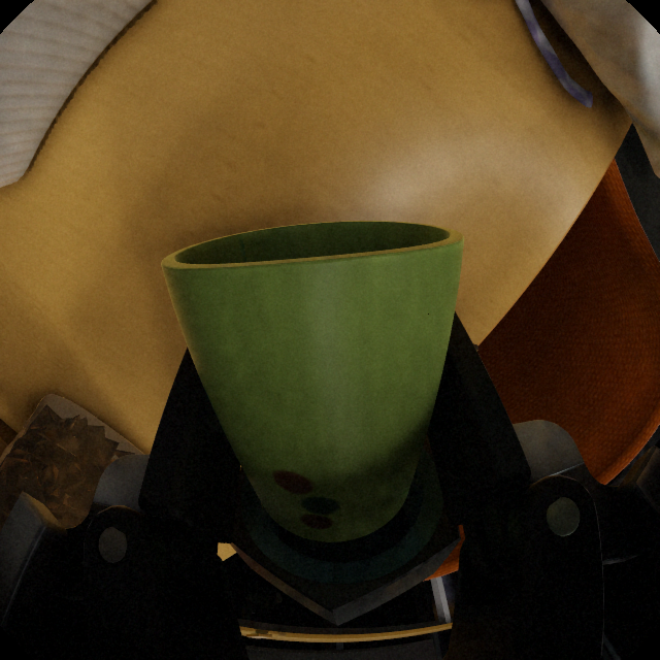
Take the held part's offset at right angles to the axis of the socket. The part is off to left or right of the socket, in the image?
Left

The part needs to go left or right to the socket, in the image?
Right

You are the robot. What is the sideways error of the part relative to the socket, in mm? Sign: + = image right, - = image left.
-1.7 mm

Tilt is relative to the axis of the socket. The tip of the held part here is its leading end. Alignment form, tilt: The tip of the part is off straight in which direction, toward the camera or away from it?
The tip is off straight by 4° toward the camera.
